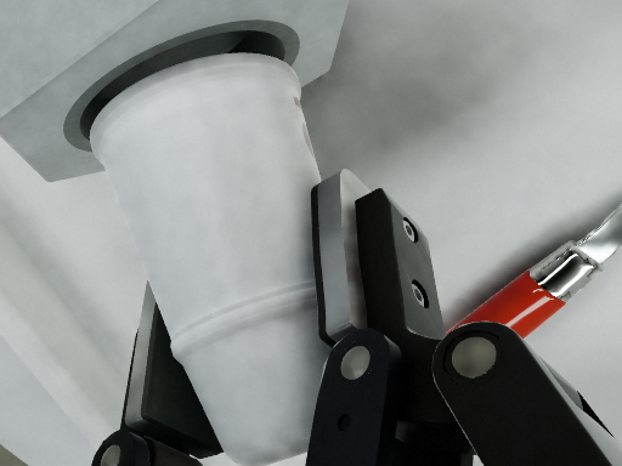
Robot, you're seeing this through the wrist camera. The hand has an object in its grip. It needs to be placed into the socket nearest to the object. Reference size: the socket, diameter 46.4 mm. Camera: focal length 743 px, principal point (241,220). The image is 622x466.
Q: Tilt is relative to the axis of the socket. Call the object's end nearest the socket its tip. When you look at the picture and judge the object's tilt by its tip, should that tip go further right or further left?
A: The tip should go further left.
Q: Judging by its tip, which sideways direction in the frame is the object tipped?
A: Right
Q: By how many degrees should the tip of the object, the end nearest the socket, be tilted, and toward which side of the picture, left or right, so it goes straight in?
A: 5° to the left
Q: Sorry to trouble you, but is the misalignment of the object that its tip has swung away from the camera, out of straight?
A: Yes
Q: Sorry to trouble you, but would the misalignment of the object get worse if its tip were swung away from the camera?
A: Yes
